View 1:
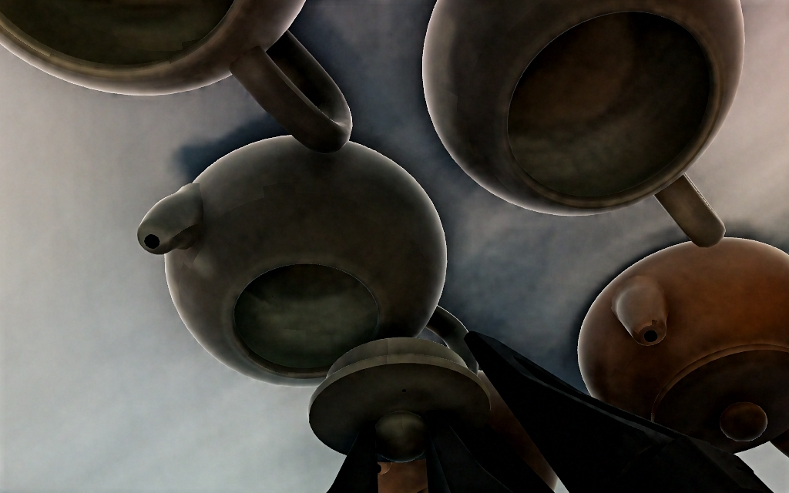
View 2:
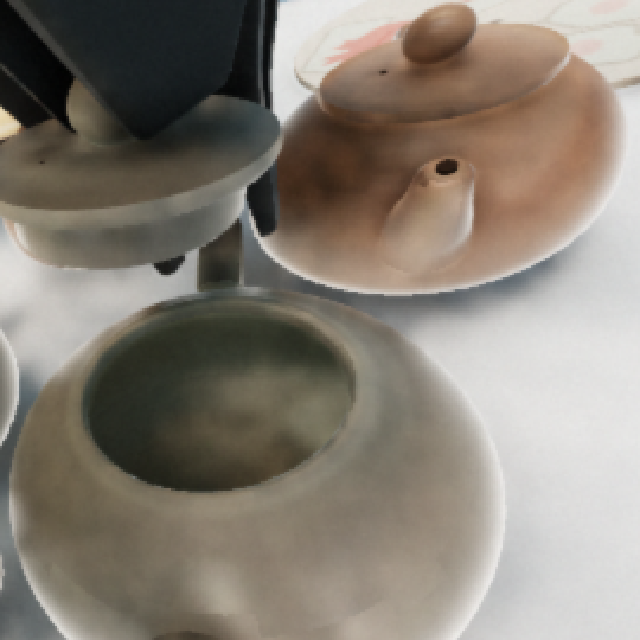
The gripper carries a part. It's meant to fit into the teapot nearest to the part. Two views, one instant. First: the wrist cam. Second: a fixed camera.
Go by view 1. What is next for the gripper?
Swing the part's tail end 8 degrees toward the camera, pivoting on its leading end. Shift the part 0.0231 m left and 0.0026 m toward the camera. Then guide it straight in.
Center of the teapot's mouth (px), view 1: (307, 322)
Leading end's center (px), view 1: (397, 380)
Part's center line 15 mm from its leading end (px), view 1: (401, 433)
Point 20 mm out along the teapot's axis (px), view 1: (304, 378)
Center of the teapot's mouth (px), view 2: (204, 381)
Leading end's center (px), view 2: (125, 211)
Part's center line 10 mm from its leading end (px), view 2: (120, 146)
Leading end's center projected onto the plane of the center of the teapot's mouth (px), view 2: (147, 307)
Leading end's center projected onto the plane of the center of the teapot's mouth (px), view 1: (392, 326)
